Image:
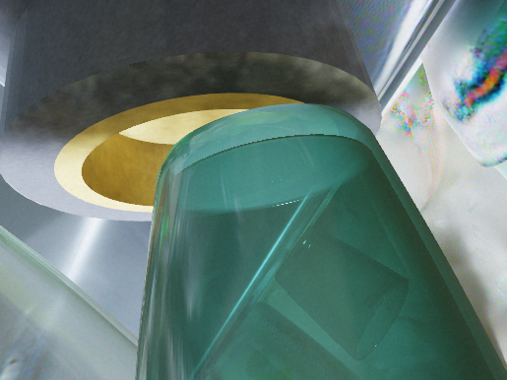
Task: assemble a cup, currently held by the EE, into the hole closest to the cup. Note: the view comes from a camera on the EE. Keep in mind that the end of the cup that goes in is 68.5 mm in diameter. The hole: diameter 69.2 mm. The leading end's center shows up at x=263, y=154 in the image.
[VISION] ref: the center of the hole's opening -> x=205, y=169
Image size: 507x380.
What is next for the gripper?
Move the cup 18 mm left and 8 mm to the far side. Then push it straight in.
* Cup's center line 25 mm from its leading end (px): x=281, y=241
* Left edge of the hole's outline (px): x=91, y=189
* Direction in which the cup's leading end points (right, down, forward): [-0.17, -0.90, 0.41]
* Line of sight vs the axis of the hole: 68°
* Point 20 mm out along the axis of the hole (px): x=213, y=234
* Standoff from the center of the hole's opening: 1 mm
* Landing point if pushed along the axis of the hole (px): x=262, y=149
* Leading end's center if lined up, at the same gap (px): x=205, y=173
